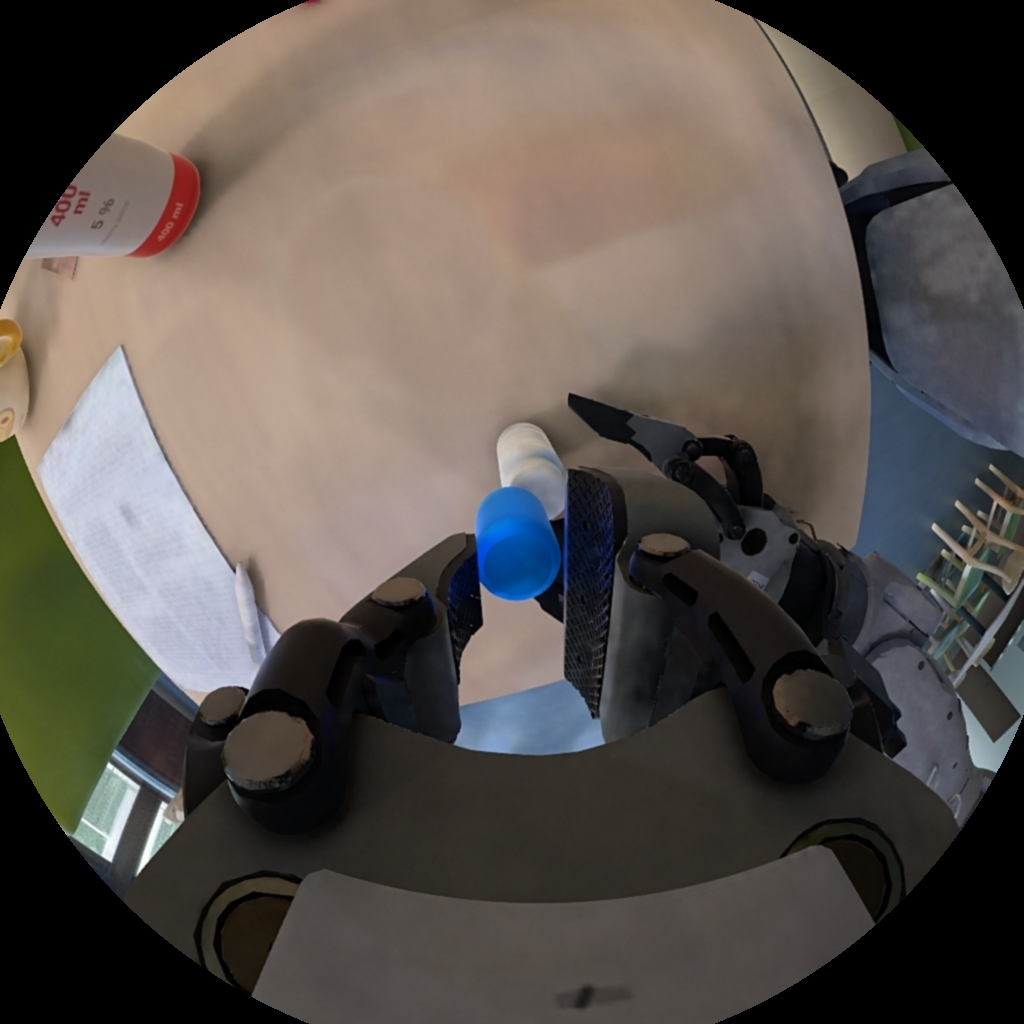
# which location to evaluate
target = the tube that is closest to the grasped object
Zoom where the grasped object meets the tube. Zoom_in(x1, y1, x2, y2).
zoom_in(400, 400, 630, 630)
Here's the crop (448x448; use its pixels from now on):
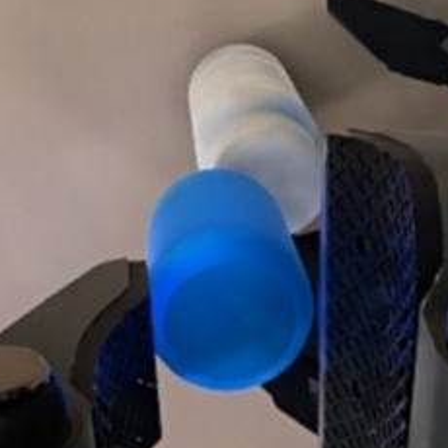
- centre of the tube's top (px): (272, 189)
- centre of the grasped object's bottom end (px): (216, 233)
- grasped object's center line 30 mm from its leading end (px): (227, 305)
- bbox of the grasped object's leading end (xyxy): [148, 168, 283, 295]
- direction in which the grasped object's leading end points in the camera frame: [-0.05, -0.32, 0.95]
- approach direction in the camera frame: [-0.08, -0.46, 0.89]
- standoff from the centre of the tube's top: 5.1 mm
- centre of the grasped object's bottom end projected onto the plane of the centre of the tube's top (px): (214, 221)
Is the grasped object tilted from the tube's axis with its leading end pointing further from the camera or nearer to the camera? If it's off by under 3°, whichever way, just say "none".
further
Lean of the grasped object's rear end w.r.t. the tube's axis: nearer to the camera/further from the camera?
nearer
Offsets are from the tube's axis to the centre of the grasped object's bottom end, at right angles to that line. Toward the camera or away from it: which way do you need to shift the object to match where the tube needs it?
Toward
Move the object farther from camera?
No
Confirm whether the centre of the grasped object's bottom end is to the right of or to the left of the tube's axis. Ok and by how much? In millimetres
left, 11.8 mm
